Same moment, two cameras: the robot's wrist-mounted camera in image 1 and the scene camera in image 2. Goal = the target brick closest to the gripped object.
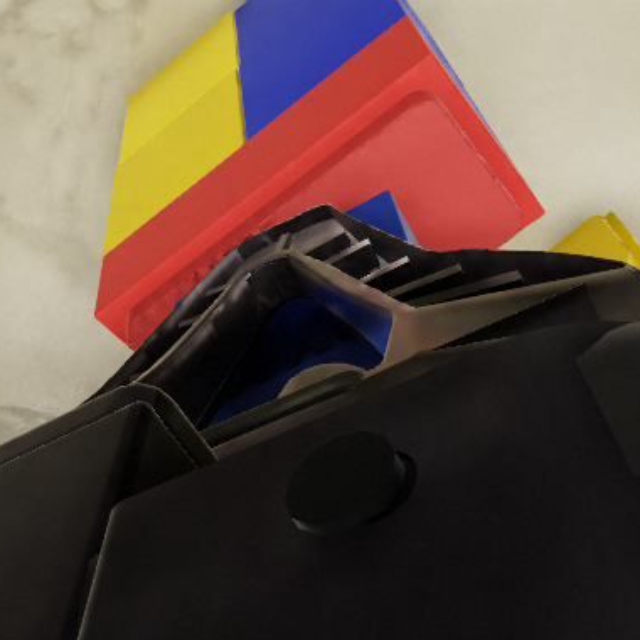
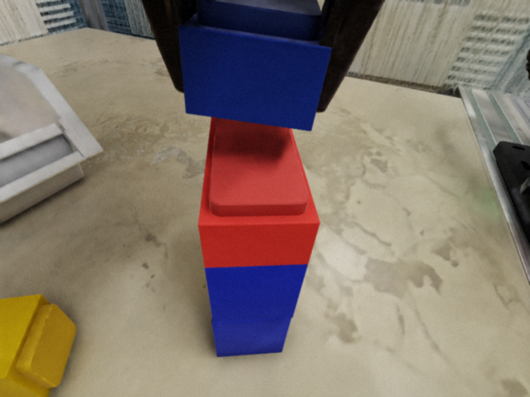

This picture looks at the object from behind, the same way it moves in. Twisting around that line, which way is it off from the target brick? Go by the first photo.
Clockwise.
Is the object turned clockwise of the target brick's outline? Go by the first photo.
Yes.
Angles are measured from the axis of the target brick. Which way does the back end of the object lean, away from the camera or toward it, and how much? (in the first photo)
Toward the camera, 3 degrees.
